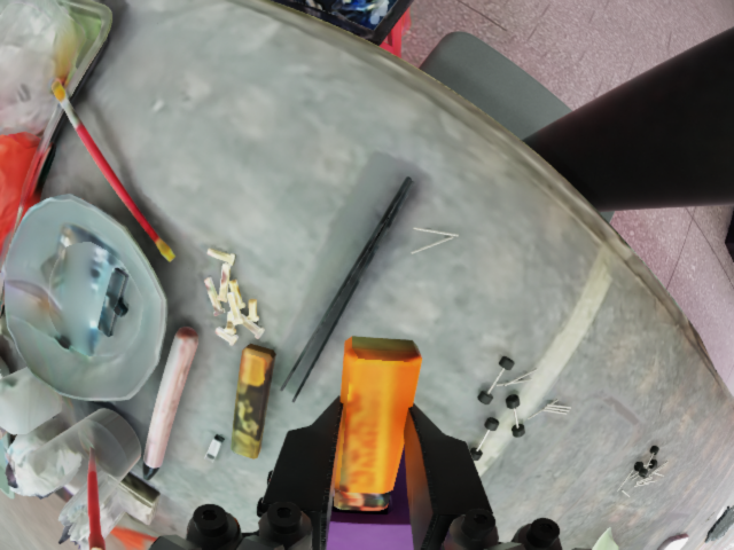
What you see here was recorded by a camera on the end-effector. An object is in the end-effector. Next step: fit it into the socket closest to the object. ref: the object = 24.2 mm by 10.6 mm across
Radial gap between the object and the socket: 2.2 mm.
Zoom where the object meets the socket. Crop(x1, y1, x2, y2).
crop(240, 280, 510, 550)
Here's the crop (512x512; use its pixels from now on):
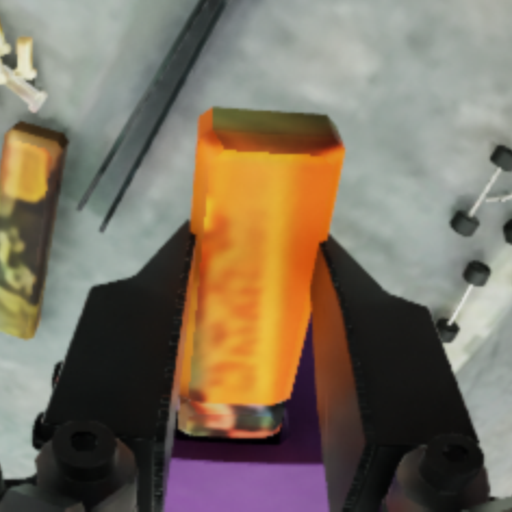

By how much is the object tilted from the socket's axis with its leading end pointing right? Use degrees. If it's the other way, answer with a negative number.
-1

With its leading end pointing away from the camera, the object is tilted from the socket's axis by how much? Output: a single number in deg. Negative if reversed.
10

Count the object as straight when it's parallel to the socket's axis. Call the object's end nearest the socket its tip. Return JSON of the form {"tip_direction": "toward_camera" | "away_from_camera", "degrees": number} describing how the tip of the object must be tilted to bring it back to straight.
{"tip_direction": "toward_camera", "degrees": 10}

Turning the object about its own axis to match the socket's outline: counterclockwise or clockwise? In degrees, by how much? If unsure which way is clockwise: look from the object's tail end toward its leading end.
2° clockwise

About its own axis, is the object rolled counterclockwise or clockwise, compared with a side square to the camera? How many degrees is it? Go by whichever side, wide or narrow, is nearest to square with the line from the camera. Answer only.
8° counterclockwise

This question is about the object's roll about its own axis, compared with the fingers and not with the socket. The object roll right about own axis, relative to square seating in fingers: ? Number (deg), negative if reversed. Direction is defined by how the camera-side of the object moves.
4

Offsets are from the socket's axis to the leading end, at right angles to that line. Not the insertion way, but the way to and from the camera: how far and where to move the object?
2 mm farther from the camera

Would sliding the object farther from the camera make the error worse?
No
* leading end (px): [227, 424]
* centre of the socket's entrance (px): [228, 422]
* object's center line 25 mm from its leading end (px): [238, 358]
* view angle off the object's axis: 36°
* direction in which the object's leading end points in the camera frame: [-0.10, 0.96, 0.27]
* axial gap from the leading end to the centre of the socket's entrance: 2 mm
